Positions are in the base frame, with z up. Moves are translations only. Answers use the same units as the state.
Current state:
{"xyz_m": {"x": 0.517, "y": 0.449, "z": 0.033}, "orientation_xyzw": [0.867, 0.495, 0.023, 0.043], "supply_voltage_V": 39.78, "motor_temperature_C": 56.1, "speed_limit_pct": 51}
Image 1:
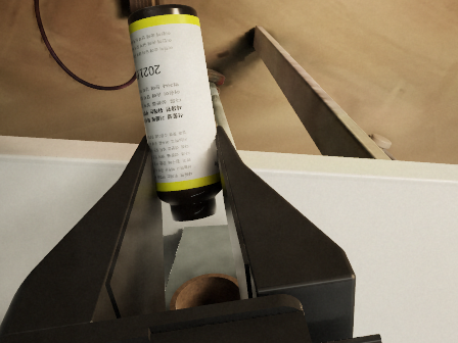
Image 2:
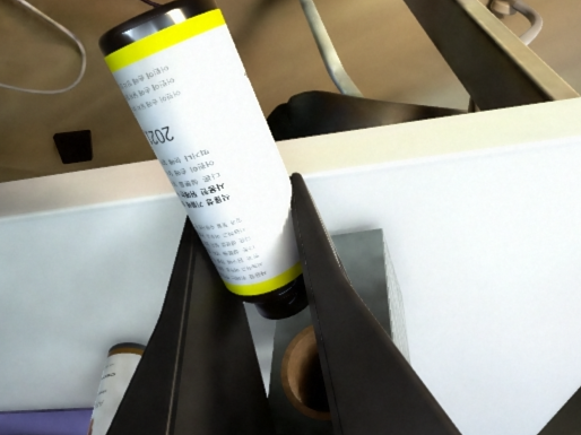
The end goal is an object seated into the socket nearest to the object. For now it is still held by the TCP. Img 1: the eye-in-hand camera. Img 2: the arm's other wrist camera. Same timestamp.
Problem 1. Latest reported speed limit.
51%
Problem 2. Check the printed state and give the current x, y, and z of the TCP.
{"x": 0.517, "y": 0.449, "z": 0.033}
